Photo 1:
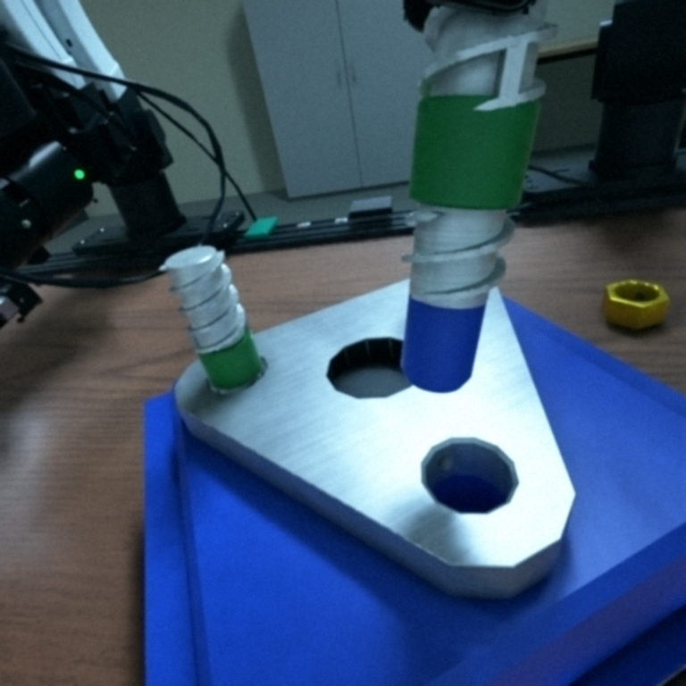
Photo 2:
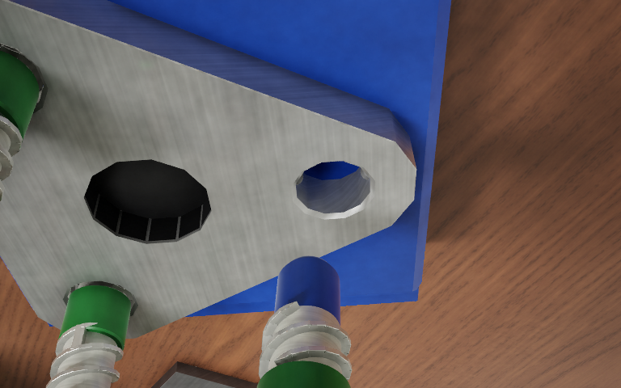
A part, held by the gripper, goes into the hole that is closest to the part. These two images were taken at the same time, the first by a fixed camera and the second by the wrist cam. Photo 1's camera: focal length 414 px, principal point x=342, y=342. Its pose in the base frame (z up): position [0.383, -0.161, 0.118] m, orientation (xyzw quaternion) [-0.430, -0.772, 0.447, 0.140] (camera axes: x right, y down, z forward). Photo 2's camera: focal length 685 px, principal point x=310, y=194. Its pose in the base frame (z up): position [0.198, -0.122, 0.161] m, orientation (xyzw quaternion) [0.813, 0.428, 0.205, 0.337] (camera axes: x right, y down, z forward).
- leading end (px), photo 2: x=309, y=275
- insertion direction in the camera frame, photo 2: [-0.04, -0.72, 0.69]
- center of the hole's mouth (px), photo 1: x=467, y=472
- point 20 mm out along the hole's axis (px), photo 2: x=338, y=246
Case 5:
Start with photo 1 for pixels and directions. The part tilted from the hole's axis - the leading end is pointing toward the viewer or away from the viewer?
toward
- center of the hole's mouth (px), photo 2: x=333, y=191
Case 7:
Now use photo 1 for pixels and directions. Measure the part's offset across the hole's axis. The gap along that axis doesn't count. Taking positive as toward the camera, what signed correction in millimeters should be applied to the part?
+5 mm
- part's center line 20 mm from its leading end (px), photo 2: x=306, y=329
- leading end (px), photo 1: x=434, y=379
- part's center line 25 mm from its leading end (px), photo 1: x=450, y=272
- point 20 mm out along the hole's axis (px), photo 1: x=468, y=415
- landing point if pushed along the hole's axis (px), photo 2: x=305, y=200
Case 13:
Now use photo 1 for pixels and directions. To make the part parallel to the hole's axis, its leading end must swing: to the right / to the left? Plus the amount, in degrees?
10 degrees right
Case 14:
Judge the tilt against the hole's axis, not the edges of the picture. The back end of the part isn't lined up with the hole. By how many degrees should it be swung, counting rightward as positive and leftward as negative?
-10°
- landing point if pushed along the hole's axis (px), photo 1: x=438, y=454
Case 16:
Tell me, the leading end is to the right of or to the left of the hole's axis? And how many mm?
7 mm left
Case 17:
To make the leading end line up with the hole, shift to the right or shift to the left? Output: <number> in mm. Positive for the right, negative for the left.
7
